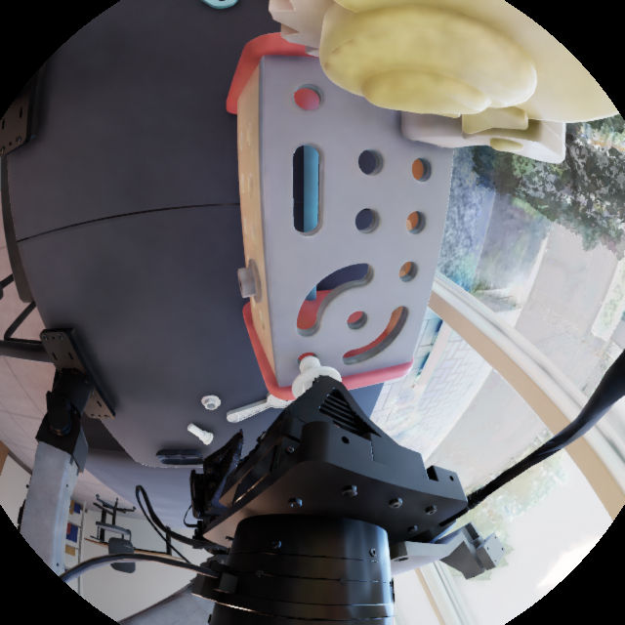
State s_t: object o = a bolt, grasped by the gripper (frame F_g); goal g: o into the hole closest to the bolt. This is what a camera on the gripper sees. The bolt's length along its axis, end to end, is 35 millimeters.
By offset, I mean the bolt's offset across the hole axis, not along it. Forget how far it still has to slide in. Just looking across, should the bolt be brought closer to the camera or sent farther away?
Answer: closer
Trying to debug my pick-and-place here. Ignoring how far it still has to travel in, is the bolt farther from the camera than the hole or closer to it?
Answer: Farther
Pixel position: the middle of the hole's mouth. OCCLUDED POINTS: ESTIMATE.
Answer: [307, 360]
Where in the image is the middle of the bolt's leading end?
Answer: [308, 362]
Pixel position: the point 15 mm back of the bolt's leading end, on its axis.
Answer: [313, 376]
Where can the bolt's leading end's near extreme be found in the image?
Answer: [306, 356]
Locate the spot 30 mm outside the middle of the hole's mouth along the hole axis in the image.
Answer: [318, 390]
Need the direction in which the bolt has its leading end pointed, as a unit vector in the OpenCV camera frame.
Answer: [-0.24, -0.51, 0.83]
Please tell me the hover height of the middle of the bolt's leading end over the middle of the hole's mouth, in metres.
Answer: 0.0006 m
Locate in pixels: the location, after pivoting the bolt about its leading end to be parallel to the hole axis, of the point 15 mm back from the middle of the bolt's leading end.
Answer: [313, 376]
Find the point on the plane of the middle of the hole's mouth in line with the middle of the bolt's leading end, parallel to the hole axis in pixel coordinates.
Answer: [308, 362]
